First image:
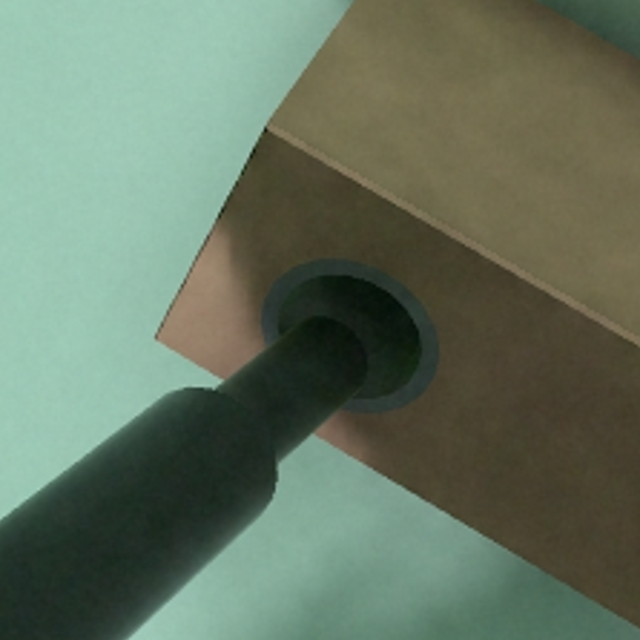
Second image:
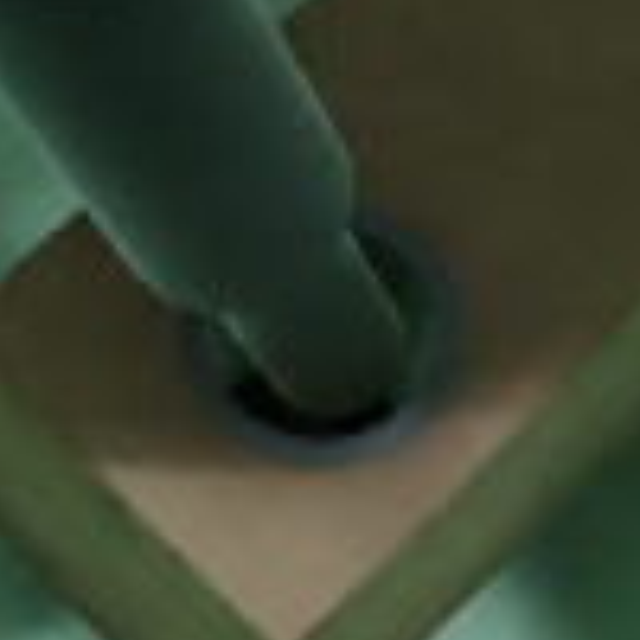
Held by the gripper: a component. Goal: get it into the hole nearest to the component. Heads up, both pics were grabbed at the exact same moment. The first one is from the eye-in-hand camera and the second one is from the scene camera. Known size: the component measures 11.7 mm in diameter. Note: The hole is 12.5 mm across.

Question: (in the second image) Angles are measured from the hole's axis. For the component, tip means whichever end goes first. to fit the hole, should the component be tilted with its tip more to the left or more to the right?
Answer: left
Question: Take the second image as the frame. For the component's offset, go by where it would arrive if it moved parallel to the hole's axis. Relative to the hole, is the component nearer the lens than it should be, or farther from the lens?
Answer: Nearer
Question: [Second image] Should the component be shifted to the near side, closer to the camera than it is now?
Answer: No
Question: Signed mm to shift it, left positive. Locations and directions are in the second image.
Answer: 1 mm
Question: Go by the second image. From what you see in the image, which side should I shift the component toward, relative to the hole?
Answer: The left
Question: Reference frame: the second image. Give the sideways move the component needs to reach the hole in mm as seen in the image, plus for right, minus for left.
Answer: -1 mm
